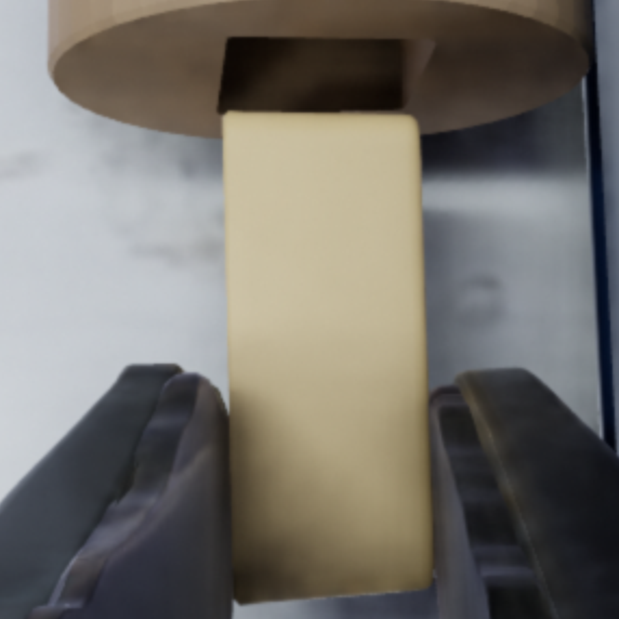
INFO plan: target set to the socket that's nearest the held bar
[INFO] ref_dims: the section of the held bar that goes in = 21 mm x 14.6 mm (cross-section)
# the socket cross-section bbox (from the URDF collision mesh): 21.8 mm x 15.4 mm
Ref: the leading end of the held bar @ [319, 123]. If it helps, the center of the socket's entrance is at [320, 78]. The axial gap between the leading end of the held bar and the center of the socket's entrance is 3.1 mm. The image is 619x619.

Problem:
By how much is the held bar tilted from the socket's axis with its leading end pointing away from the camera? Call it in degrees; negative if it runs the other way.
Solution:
-7.2

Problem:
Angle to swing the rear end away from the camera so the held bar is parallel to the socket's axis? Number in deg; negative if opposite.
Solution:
-7.2

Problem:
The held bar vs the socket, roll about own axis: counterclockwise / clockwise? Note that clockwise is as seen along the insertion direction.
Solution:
Counterclockwise

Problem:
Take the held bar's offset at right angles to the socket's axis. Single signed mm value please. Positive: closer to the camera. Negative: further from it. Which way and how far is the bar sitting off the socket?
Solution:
-2.1

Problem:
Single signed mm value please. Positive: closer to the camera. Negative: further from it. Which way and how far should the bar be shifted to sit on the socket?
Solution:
2.1

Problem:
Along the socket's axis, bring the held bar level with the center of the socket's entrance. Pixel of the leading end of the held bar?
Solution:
[318, 85]

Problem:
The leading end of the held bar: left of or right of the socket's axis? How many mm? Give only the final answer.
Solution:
0.2 mm left

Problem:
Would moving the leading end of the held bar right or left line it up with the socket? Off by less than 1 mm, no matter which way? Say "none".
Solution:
none

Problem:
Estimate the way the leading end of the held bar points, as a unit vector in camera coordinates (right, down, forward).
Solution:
[-0.03, -0.99, 0.11]
